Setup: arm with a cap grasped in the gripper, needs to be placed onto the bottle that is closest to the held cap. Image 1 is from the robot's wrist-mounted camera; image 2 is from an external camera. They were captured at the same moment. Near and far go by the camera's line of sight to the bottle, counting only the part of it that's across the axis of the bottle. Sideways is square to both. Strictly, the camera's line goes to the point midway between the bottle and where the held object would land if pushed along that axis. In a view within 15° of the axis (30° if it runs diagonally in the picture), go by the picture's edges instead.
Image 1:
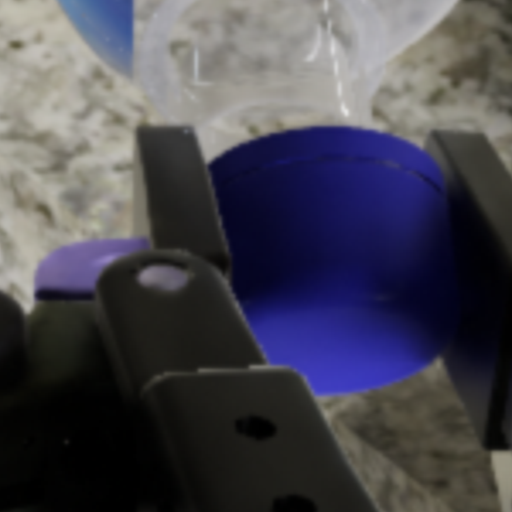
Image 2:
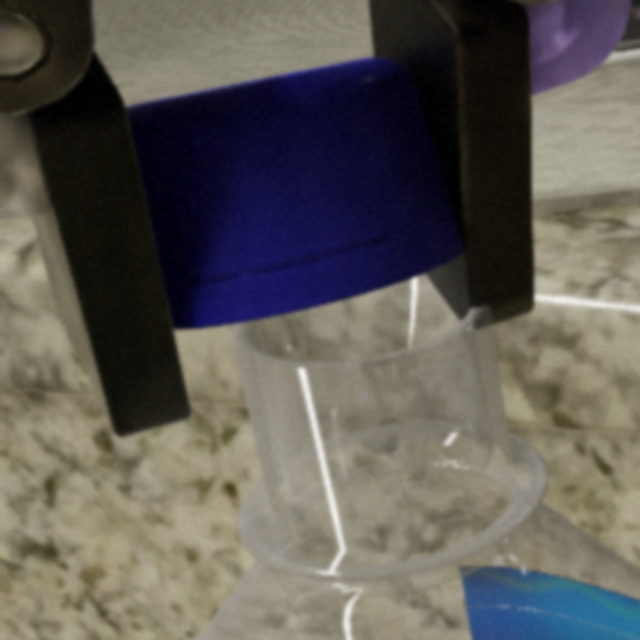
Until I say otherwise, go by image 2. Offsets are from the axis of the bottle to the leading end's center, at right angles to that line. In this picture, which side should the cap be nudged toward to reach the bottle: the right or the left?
It should be nudged toward the right.

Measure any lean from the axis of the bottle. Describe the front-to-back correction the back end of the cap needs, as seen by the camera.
Leaning toward the camera

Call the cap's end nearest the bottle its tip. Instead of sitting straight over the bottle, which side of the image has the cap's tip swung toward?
Right

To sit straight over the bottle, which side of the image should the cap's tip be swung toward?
Left

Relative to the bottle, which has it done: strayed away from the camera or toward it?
toward
